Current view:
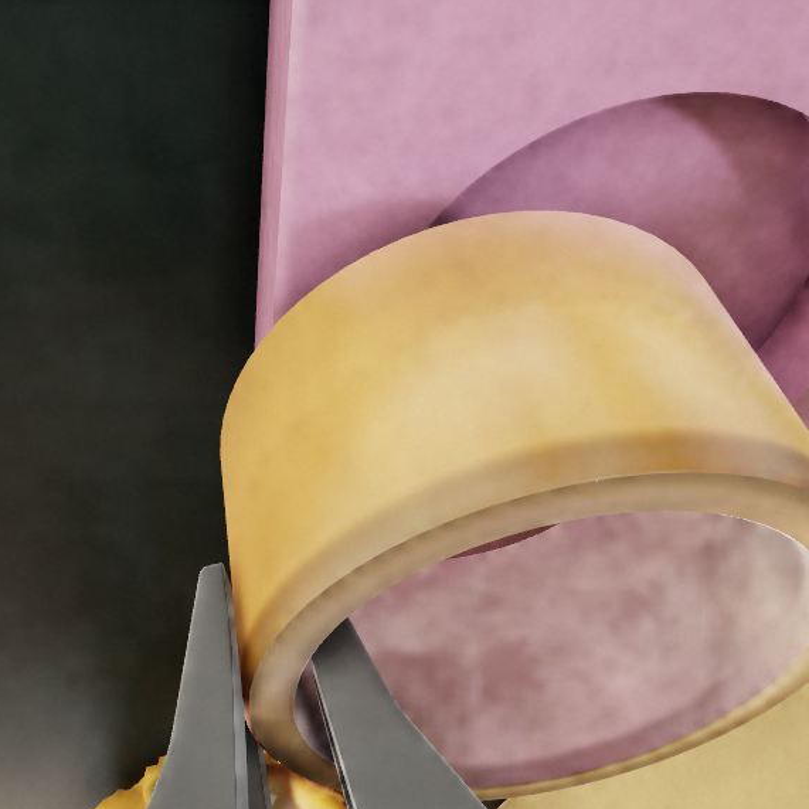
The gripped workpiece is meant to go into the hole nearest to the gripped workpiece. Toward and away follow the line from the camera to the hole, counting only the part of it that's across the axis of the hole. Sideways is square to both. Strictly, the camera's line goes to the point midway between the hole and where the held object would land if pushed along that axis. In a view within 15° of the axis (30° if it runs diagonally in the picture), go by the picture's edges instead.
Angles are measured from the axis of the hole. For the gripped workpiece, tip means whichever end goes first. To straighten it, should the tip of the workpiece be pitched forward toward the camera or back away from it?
The tip should be pitched back away from the camera.

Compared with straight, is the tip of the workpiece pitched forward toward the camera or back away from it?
The tip is pitched forward toward the camera.

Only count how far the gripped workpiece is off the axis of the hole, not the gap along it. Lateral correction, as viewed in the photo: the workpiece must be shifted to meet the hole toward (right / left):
Right

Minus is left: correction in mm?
26.6 mm

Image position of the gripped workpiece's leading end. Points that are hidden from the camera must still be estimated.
(466, 434)

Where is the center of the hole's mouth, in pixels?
(608, 349)

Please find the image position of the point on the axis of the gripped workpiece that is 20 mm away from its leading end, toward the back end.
(496, 524)

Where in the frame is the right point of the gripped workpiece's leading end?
(721, 320)

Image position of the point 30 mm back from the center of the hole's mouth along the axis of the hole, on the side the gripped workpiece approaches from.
(675, 468)

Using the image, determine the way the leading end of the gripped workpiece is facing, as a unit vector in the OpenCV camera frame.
[-0.09, -0.78, 0.62]

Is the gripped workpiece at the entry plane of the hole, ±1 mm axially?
No

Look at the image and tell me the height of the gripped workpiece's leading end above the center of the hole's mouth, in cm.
1.12 cm

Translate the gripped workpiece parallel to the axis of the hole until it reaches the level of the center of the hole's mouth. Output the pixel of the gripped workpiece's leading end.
(451, 392)
